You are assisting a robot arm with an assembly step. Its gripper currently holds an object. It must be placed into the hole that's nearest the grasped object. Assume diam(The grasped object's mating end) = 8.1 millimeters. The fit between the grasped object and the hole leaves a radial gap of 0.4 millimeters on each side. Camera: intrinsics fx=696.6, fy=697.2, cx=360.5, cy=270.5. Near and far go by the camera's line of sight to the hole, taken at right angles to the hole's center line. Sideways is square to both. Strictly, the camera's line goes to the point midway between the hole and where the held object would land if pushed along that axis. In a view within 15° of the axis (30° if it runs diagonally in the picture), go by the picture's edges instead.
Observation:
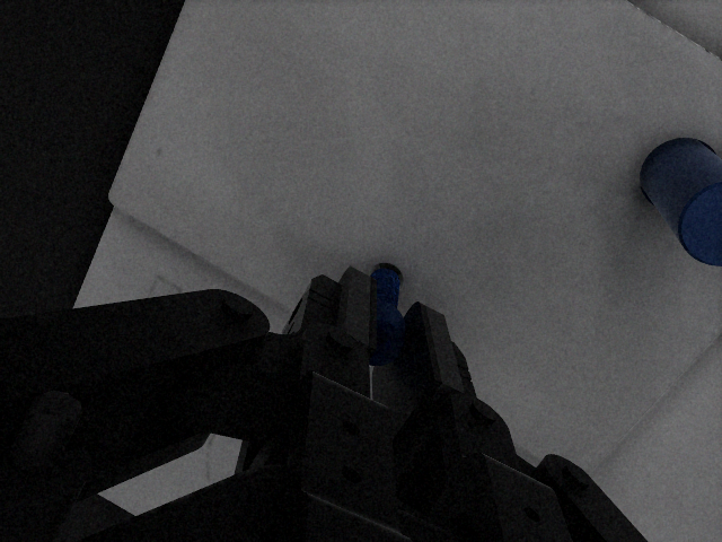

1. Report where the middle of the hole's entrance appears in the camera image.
(385, 279)

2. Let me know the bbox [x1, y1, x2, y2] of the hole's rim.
[368, 263, 402, 295]

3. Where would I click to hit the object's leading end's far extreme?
(378, 295)

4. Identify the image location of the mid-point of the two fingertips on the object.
(374, 336)

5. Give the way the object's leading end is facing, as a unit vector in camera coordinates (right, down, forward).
[0.10, -0.46, 0.88]

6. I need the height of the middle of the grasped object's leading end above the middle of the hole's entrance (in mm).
1.6 mm

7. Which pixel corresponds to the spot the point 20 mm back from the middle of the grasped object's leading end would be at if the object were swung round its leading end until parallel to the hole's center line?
(370, 315)

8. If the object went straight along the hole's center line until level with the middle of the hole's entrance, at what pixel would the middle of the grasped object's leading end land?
(385, 279)

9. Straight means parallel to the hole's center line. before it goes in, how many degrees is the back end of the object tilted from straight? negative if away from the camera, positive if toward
-4°

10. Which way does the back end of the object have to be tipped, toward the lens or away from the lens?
Toward the lens
